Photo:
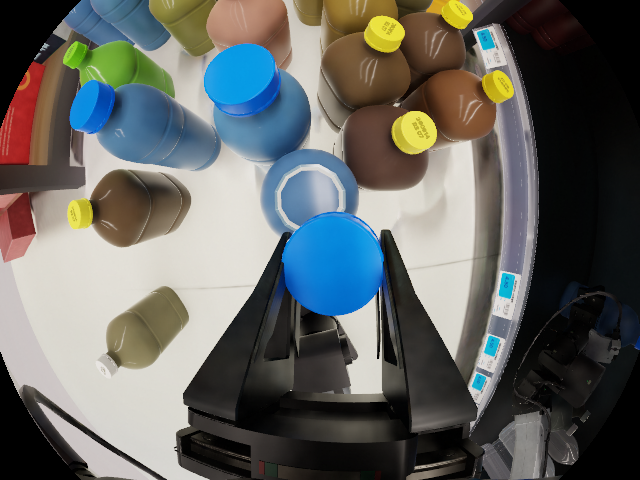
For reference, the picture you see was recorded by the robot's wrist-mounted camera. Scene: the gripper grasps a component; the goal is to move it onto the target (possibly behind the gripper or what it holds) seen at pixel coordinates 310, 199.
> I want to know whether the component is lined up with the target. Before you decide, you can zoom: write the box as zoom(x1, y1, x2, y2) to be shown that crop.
zoom(230, 140, 470, 380)
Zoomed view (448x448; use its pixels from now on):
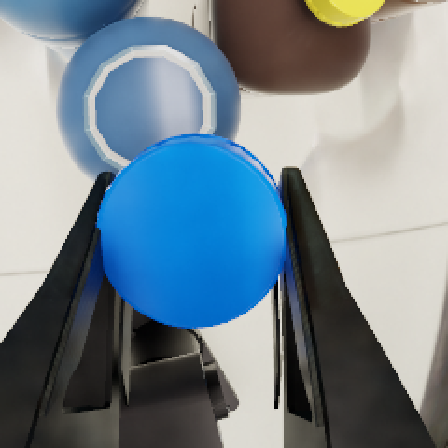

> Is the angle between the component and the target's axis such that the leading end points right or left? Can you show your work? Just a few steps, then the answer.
Leading end at (196, 220)
10 mm back along its center line: (193, 230)
If it were straight, that would be at (201, 232)
The difference has a component of 8.0 px left
At about 4.38 px/mm, that's 8.0 / 4.38 = 1.8 mm
Its rear end leans asin(1.8 / 10) = 10° that way, so its leading end points right
So: Right

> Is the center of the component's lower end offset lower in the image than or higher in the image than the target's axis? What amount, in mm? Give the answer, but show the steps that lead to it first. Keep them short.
Leading end at (196, 220), target at (149, 111)
Gap along the axis ≈ 12.6 mm
Pushed straight on, it lands at (191, 208)
Its miss has a component of 98.2 px down in the image
Scale that way ≈ 3.67 px/mm
Offset = 98.2 / 3.67 = 26.8 mm
So: 26.8 mm lower

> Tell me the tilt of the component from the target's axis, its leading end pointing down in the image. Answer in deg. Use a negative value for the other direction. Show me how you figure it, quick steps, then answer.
Leading end at (196, 220)
10 mm back along its center line: (193, 230)
If it were straight, that would be at (201, 232)
The difference has a component of 1.6 px up in the image
At about 4.22 px/mm, that's 1.6 / 4.22 = 0.4 mm
Its rear end leans asin(0.4 / 10) = 2° that way, so its leading end points down in the image
So: 2
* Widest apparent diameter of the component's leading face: 172 px
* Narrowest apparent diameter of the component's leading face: 167 px
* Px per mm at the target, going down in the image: 3.7
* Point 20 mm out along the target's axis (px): (150, 112)
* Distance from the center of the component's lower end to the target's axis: 29.1 mm
